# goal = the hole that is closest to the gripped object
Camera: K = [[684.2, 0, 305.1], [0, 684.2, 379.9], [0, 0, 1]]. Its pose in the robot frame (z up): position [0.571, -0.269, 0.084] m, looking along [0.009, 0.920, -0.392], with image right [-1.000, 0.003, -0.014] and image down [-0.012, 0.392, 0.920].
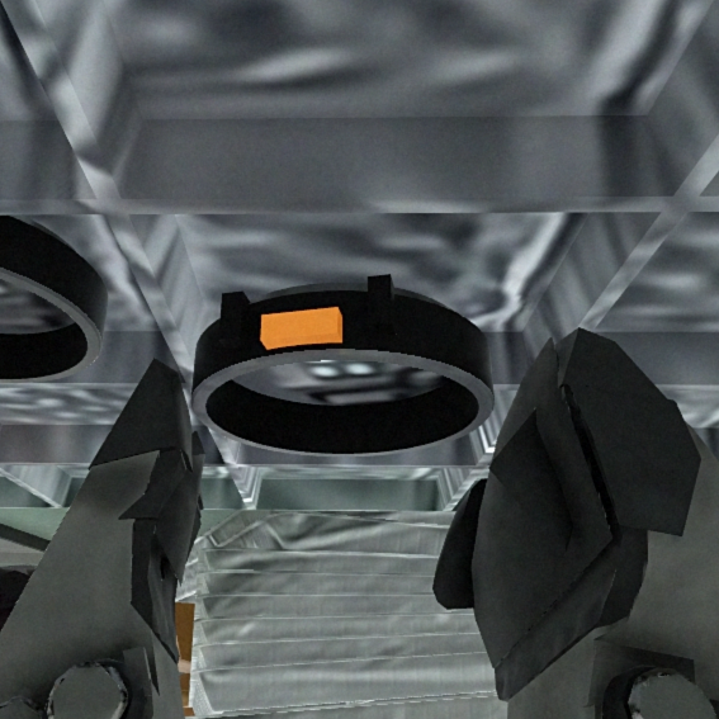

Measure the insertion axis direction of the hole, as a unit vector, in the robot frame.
[0.00, 0.00, -1.00]
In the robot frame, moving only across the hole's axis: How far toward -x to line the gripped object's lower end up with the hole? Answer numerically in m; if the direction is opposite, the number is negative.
0.0056
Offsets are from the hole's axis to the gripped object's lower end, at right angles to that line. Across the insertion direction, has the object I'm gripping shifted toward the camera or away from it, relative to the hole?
It has shifted away from the camera.
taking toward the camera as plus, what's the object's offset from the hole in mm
-3.4 mm
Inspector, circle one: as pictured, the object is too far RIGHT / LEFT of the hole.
Left
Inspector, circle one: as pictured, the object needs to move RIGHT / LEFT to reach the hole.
Right
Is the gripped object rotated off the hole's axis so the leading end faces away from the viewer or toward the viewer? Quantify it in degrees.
0°
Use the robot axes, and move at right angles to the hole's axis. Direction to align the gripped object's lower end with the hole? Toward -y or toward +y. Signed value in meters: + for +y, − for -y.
-0.0038
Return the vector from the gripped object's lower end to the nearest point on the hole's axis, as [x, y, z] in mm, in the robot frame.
[-5.6, -3.8, 0.0]
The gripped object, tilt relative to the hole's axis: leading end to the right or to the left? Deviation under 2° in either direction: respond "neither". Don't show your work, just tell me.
neither
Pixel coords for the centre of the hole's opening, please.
(376, 317)
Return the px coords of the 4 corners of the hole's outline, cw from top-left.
(127, 212), (662, 210), (535, 384), (200, 383)
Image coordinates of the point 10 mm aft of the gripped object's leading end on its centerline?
(340, 403)
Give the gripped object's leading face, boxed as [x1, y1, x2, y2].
[206, 276, 477, 395]
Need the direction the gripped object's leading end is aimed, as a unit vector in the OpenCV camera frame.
[0.02, -0.92, 0.38]
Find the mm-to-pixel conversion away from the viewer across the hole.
3.0
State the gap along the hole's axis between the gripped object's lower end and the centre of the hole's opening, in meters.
0.0034 m
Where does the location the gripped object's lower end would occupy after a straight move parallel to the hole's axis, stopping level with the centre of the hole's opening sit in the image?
(340, 328)
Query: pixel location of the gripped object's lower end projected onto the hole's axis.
(377, 336)
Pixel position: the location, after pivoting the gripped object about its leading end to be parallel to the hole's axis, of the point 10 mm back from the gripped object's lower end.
(341, 403)
